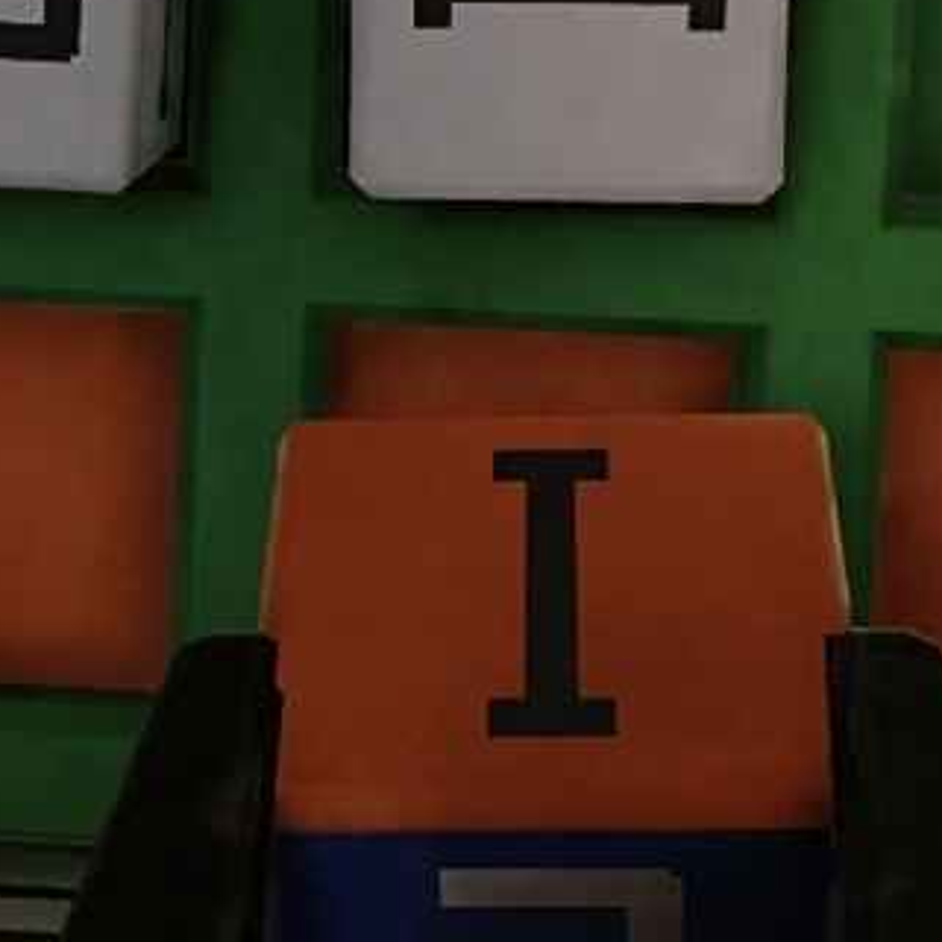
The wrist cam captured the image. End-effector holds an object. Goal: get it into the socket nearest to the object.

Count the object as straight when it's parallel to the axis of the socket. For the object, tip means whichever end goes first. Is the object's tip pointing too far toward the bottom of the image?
No
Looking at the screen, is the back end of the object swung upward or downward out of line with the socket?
downward
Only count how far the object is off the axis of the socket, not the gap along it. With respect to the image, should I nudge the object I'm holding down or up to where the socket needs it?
down
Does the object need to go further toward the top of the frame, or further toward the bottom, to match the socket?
Further toward the bottom
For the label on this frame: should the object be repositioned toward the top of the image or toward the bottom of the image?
Bottom
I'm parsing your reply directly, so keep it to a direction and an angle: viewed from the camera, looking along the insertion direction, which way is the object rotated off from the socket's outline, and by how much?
counterclockwise 5°
